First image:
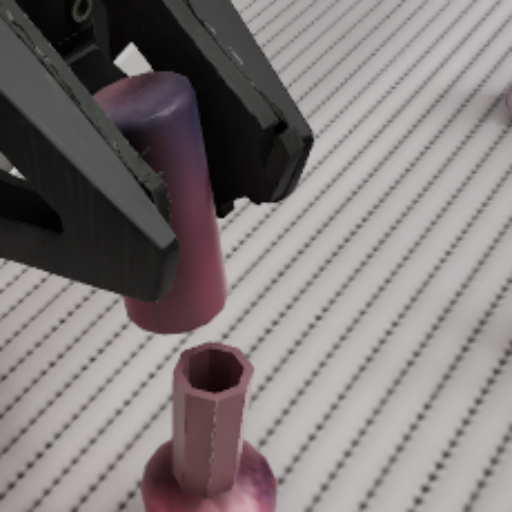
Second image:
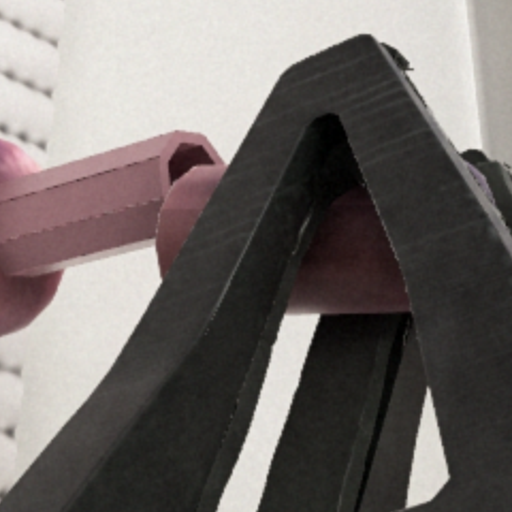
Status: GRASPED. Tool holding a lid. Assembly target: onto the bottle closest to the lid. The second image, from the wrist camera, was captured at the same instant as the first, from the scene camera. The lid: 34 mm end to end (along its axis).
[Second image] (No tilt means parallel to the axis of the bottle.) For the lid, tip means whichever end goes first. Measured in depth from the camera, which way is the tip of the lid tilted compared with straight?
Away from the camera
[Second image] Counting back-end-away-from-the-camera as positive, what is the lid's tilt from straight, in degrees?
-2 degrees
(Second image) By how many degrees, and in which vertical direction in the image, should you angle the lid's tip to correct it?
9° down
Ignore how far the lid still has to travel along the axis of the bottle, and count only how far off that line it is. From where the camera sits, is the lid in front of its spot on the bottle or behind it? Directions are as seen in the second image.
in front
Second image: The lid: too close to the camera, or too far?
Too close
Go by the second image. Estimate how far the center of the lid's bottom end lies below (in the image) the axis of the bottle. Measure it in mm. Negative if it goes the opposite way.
6.7
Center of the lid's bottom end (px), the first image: [176, 303]
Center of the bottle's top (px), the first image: [213, 370]
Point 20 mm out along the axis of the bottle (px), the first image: [220, 271]
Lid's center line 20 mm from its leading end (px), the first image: [153, 193]
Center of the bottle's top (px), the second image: [195, 180]
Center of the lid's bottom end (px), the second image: [201, 240]
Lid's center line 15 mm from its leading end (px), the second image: [312, 237]
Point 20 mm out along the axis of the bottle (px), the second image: [333, 142]
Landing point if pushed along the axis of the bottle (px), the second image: [161, 250]
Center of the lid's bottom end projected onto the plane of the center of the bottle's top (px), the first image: [176, 328]
